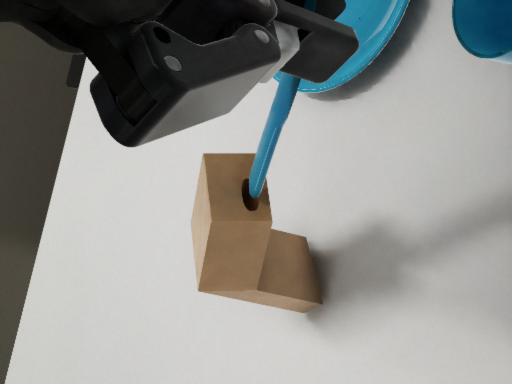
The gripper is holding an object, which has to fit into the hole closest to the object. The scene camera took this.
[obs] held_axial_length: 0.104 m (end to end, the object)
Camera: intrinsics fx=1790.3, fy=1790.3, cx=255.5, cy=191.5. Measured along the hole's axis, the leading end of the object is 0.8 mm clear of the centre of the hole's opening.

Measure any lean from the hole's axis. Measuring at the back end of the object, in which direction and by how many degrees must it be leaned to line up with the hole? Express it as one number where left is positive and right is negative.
+4°
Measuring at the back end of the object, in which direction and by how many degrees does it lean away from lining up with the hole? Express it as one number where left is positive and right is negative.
-4°
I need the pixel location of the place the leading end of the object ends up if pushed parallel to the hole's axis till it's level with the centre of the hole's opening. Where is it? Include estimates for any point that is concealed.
(251, 194)
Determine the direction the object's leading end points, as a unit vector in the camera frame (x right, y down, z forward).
[-0.19, 0.59, 0.78]
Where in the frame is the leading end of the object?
(252, 192)
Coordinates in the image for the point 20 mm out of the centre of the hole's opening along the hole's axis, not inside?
(257, 160)
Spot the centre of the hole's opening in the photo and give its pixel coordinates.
(250, 194)
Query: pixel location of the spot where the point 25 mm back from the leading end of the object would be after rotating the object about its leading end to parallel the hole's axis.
(261, 149)
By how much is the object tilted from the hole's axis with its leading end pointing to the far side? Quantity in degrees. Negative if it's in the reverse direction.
-1
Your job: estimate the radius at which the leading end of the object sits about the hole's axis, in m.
0.0007
